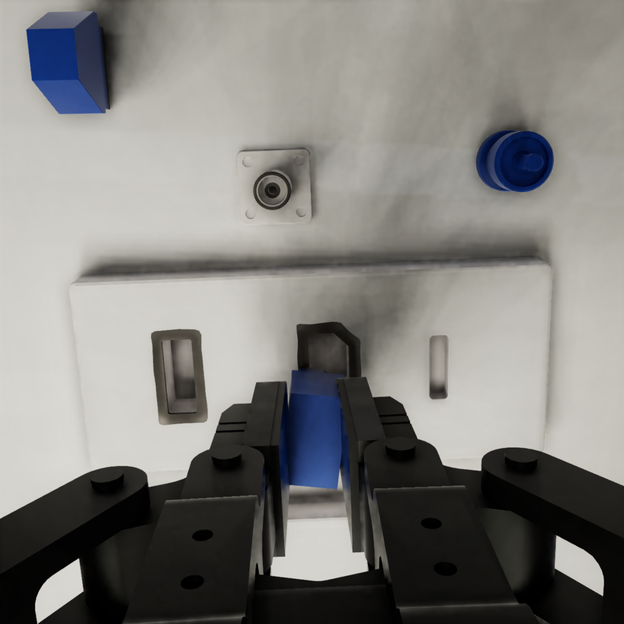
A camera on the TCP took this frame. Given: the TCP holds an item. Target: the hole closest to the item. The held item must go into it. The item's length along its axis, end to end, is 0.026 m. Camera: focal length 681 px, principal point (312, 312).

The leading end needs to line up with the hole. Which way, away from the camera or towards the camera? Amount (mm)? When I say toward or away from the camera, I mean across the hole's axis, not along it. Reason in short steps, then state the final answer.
Leading end at (312, 399), hole at (329, 369)
Gap along the axis ≈ 0.7 mm
Pushed straight in, it lands at (312, 398)
Its miss has a component of 27.1 px away from the camera
Scale that way ≈ 3.8 px/mm
Offset = 27.1 / 3.8 = 7.1 mm
Final answer: 7.1 mm towards
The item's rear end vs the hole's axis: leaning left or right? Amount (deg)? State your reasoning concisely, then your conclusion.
Leading end at (312, 399)
20 mm back along its center line: (313, 430)
If it were straight, that would be at (314, 431)
The difference has a component of 0.2 px left
At about 4.53 px/mm, that's 0.2 / 4.53 = 0.0 mm
Its rear end leans asin(0.0 / 20) = 0° that way
Final answer: 0°
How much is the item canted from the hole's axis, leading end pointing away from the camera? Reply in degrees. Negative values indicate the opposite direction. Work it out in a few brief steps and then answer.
Leading end at (312, 399)
20 mm back along its center line: (313, 430)
If it were straight, that would be at (314, 431)
The difference has a component of 1.4 px towards the camera
At about 4.22 px/mm, that's 1.4 / 4.22 = 0.3 mm
Its rear end leans asin(0.3 / 20) = 1° that way, so its leading end points away from the camera
Final answer: 1
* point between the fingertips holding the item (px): (313, 432)
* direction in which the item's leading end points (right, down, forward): [-0.01, -0.22, 0.98]
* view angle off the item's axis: 20°
